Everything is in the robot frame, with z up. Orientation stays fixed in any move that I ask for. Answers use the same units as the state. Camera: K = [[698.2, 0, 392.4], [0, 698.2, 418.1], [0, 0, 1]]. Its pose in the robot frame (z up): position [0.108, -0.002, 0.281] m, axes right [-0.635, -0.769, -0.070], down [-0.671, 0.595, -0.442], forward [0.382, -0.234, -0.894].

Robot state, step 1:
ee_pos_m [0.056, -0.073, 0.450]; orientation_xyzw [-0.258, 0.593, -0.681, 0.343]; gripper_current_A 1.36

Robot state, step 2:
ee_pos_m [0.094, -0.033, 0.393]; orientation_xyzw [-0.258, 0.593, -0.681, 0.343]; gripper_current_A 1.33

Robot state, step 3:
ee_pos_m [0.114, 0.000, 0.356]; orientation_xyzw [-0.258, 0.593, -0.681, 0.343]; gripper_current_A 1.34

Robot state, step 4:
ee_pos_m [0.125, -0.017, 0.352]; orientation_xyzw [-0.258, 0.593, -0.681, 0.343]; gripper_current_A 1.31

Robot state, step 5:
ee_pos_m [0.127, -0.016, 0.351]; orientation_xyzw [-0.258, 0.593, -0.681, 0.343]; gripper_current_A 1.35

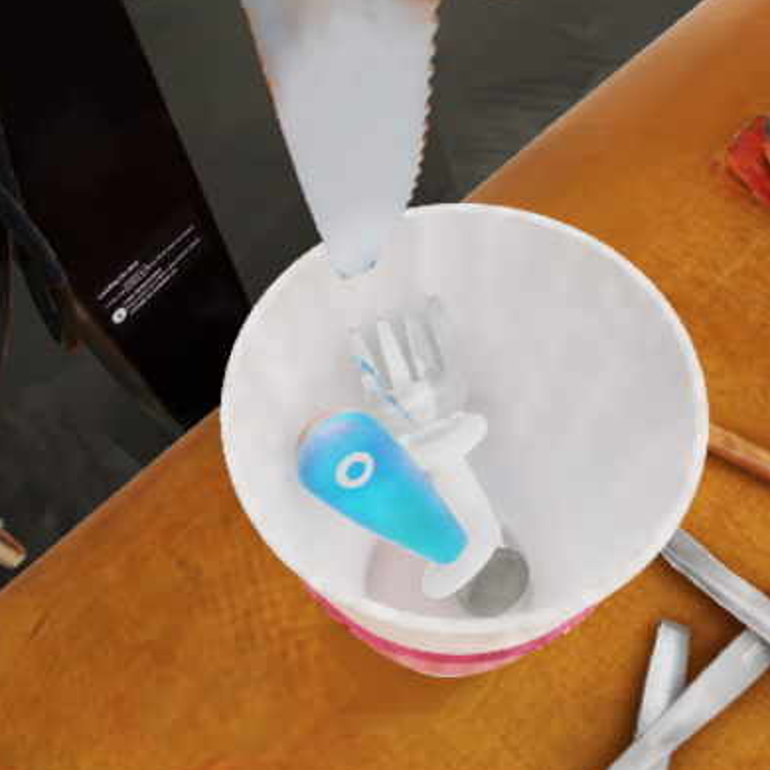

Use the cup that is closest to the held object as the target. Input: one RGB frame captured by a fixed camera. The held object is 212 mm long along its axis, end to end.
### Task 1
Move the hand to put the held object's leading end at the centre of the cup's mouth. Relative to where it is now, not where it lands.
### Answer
[-0.009, -0.012, -0.035]
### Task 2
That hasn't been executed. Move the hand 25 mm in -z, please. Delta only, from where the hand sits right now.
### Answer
[0.000, 0.000, -0.025]
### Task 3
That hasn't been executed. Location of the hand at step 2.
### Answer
[0.094, -0.033, 0.393]
